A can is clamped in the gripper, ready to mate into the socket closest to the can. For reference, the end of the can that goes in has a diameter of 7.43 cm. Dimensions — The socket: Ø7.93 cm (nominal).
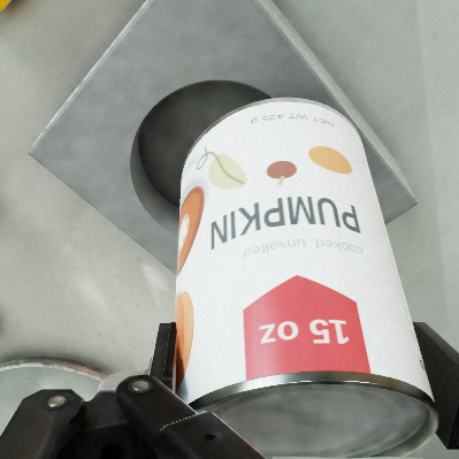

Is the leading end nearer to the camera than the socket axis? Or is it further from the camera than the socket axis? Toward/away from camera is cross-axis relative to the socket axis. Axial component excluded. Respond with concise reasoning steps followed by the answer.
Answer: Leading end at (270, 179), socket at (215, 171)
Gap along the axis ≈ 22.1 mm
Pushed straight in, it lands at (268, 156)
Its miss has a component of 12.7 px nearer to the camera
Scale that way ≈ 2.1 px/mm
Offset = 12.7 / 2.1 = 6.0 mm
So: Nearer

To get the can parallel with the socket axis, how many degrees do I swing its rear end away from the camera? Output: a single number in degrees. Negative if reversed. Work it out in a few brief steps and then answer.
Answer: If it were straight, the can would be seen about 27° from end-on
It's seen about 40° from end-on
Its rear end leans 40 - 27 = 13° further from the camera, so its leading end points nearer to the camera
So: -13

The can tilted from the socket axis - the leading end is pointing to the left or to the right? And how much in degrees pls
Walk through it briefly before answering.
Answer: Leading end at (270, 179)
50 mm back along its center line: (281, 272)
If it were straight, that would be at (277, 247)
The difference has a component of 5.4 px to the right
At about 2.93 px/mm, that's 5.4 / 2.93 = 1.8 mm
Its rear end leans asin(1.8 / 50) = 2° that way, so its leading end points to the left
So: Left, 2°
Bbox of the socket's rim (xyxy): [130, 79, 303, 243]
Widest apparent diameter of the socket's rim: 174 px
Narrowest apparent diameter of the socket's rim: 162 px
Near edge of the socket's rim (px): (211, 79)
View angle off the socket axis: 26°
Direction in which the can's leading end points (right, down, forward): [0.02, -0.82, 0.57]
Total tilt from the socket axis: 14°
